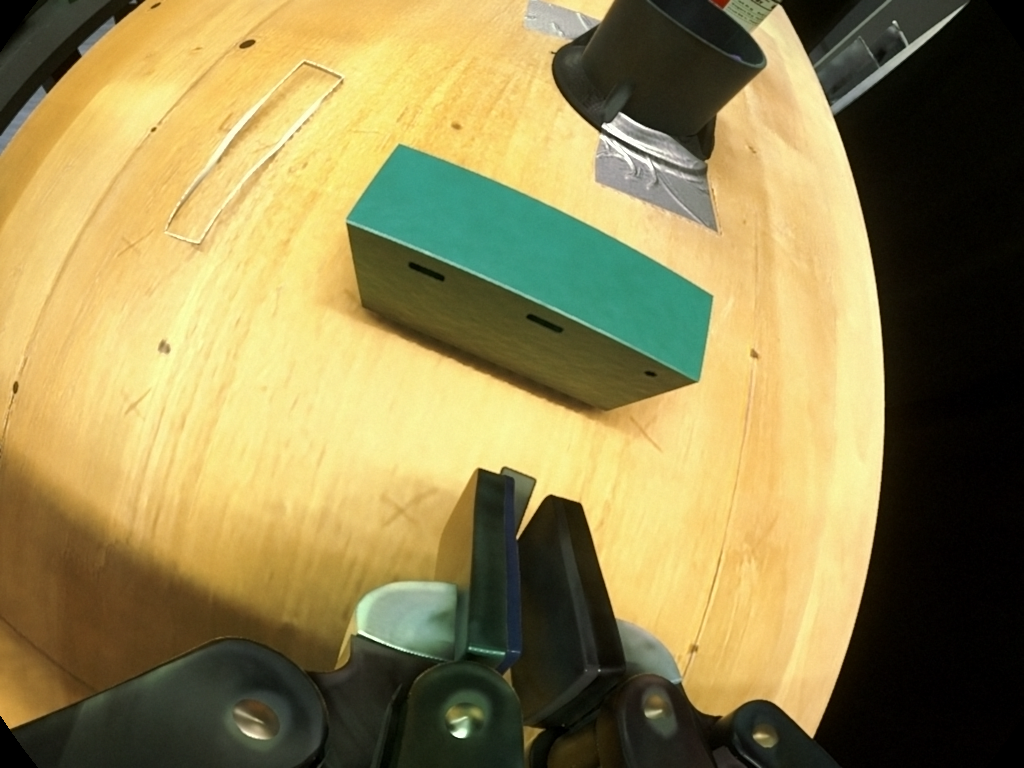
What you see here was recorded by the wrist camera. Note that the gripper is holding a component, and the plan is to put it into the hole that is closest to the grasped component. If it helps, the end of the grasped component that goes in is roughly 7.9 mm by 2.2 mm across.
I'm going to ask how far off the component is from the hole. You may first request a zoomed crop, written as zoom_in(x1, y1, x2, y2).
zoom_in(460, 270, 690, 500)
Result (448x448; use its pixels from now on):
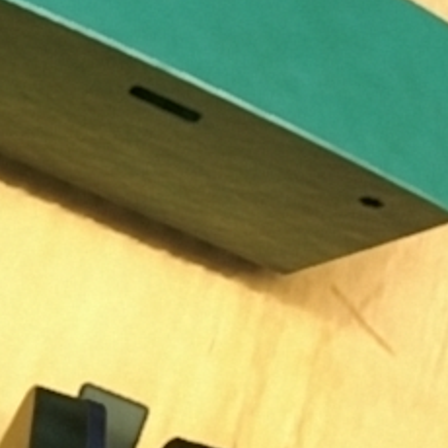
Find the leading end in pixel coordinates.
[117, 393]
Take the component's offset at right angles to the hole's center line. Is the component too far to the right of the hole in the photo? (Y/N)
Y
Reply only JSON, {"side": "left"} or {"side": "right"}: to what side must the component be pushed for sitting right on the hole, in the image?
{"side": "left"}
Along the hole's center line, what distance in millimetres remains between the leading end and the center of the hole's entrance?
35 mm
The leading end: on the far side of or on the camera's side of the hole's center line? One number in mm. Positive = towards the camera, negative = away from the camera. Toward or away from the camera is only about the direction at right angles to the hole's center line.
2
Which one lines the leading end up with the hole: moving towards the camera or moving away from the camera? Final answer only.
away
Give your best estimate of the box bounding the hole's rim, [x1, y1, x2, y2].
[125, 82, 205, 124]
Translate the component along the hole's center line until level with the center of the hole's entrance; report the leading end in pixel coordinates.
[213, 112]
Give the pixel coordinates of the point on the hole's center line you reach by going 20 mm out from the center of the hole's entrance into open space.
[110, 255]
